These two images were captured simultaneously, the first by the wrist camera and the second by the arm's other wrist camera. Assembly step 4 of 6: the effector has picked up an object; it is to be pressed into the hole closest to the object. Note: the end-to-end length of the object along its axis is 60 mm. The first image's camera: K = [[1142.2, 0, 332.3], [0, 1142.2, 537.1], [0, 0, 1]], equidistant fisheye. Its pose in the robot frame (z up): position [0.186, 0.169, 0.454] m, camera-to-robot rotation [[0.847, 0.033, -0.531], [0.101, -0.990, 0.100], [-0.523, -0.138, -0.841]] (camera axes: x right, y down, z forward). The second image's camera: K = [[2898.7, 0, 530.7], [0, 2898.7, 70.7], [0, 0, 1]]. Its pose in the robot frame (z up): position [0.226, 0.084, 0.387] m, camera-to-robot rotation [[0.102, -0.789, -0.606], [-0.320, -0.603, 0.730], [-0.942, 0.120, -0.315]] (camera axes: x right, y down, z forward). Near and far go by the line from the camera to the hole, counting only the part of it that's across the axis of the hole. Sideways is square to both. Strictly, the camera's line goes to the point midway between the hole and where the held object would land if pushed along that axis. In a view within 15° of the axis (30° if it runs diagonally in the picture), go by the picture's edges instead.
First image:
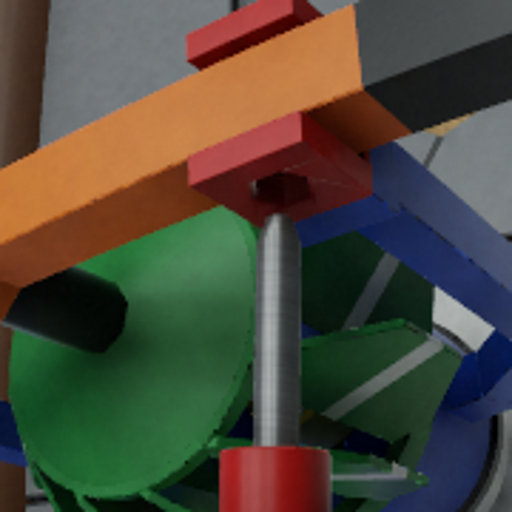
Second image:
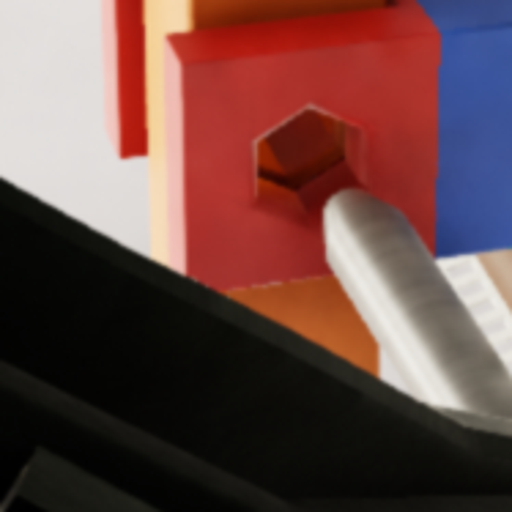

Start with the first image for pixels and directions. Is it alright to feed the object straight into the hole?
Not yet. Tilt the object's tail end 4° to the right and 10° nearer to the camera, pivoting on its leading end. Shift the object 0.6 mm to the right and 2.2 mm nearer to the camera. Then push it straight in.
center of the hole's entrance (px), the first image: (282, 190)
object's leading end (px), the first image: (279, 216)
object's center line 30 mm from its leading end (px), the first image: (276, 436)
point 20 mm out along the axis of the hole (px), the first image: (290, 326)
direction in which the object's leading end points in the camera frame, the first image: [0.01, -1.00, 0.03]
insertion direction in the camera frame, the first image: [-0.07, -0.98, 0.20]
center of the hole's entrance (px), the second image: (311, 167)
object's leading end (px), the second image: (345, 205)
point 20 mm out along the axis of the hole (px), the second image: (400, 315)
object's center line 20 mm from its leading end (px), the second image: (465, 392)
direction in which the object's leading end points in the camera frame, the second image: [-0.42, -0.55, 0.72]
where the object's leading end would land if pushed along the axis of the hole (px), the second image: (333, 185)
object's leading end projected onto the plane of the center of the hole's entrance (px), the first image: (278, 198)
